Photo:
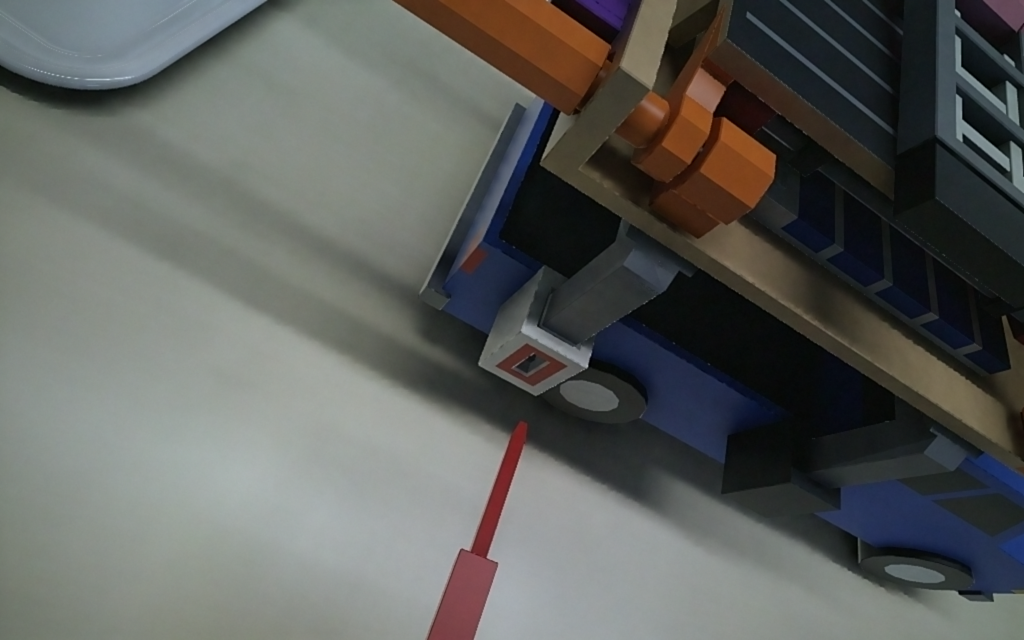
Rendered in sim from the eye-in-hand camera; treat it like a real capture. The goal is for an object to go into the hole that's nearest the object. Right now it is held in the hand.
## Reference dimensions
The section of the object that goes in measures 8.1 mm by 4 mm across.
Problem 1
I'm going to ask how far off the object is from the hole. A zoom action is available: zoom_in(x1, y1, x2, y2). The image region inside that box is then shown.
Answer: zoom_in(380, 310, 640, 570)
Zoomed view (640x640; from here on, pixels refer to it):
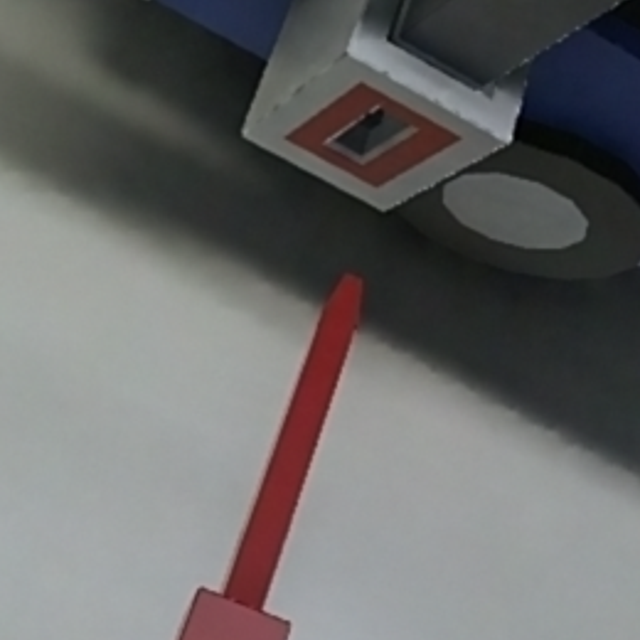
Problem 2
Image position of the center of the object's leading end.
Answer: (349, 284)
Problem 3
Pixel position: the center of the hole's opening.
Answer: (369, 137)
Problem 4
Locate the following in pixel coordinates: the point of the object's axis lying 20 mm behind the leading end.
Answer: (289, 457)
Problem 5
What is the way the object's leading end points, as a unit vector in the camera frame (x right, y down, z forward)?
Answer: [0.32, -0.80, 0.51]
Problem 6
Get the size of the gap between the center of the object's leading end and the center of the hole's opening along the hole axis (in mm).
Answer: 19.6 mm
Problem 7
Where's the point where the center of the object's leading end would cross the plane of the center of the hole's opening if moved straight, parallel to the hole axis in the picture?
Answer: (400, 137)
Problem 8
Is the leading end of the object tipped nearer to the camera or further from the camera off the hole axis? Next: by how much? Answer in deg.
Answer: nearer, 1 degree
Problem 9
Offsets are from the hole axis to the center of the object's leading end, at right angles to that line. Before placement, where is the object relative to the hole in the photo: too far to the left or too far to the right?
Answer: It's too far to the right.
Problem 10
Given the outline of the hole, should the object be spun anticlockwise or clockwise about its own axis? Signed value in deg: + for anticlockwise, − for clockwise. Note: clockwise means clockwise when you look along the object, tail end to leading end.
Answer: -18
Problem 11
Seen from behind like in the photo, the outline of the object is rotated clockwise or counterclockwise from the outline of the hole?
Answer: counterclockwise
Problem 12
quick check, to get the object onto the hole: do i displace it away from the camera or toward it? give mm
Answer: away from the camera, 2.6 mm
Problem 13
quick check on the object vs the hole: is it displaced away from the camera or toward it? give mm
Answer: toward the camera, 2.6 mm
